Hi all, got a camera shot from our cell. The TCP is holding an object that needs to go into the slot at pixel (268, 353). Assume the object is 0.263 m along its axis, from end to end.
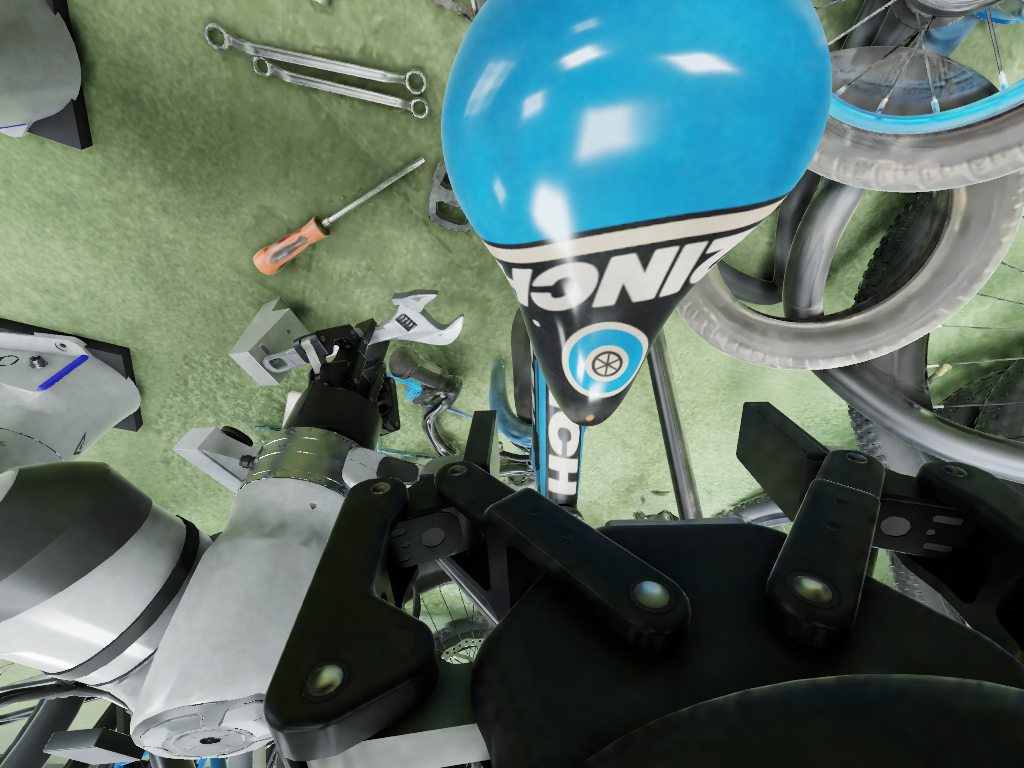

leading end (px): [266, 366]
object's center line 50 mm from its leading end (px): [298, 357]
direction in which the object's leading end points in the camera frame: [-0.93, 0.20, 0.32]
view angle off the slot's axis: 37 degrees
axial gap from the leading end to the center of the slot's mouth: 0.5 cm
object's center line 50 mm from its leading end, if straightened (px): [295, 363]
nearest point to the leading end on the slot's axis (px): [271, 353]
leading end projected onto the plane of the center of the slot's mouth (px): [263, 366]

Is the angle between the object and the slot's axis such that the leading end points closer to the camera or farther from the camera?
closer

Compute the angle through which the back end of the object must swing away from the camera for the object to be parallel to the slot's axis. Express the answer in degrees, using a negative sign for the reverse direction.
-8

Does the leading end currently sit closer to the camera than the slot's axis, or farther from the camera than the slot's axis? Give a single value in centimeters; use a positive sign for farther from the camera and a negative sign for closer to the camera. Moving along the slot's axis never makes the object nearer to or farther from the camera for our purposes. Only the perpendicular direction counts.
-0.9

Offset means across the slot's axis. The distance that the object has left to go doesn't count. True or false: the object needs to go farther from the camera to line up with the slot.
True

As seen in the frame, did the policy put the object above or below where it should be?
Below

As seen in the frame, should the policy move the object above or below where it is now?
Above

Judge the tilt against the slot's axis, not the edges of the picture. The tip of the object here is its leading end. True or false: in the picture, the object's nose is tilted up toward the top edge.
False
